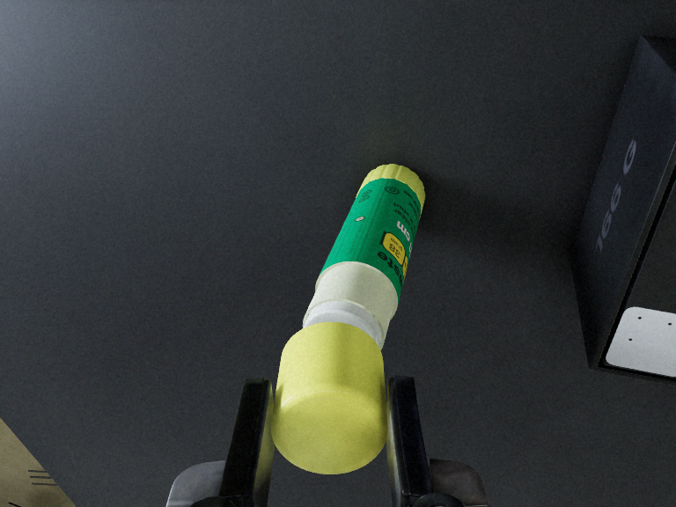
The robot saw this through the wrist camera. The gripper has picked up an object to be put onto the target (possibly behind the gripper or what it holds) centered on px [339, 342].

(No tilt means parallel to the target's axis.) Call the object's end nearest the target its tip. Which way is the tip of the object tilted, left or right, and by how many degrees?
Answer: Left, 10.8 degrees
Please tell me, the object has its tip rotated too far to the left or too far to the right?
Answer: Too far to the left.
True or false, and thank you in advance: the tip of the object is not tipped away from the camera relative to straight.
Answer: False
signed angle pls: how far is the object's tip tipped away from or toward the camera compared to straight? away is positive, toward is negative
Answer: +7.9°
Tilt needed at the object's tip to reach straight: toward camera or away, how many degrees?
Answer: Toward, 7.9°
